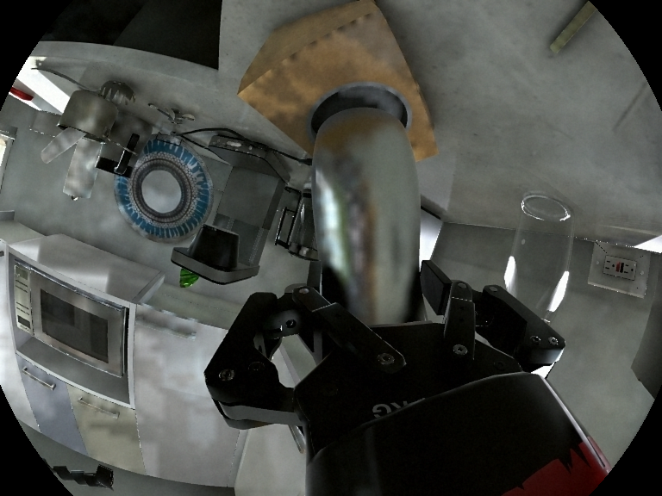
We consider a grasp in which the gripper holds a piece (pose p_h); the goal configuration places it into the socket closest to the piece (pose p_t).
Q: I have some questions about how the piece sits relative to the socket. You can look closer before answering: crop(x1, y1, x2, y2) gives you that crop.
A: crop(150, 0, 520, 370)
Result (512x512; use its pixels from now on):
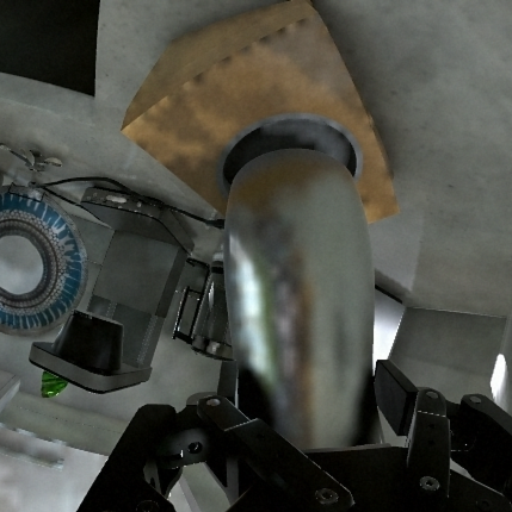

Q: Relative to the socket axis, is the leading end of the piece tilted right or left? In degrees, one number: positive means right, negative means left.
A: 7

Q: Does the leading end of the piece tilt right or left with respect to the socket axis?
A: right

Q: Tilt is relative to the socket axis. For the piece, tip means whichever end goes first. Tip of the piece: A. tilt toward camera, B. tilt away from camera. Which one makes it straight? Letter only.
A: B

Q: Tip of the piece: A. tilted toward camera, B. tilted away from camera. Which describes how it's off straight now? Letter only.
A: A

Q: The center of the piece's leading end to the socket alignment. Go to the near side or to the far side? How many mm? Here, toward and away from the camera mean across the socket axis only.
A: 8.0 mm to the near side

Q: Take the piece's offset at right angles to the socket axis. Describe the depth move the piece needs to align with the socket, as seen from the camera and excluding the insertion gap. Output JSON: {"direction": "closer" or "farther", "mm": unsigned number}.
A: {"direction": "closer", "mm": 8.0}
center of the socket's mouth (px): (291, 174)
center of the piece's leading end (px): (292, 189)
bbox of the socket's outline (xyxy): [222, 118, 356, 216]
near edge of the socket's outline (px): (276, 121)
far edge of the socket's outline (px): (301, 214)
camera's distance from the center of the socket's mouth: 22.7 cm
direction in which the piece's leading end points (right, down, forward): [0.00, -0.97, 0.25]
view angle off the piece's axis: 50°
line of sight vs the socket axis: 43°
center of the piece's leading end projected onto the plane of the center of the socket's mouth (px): (291, 182)
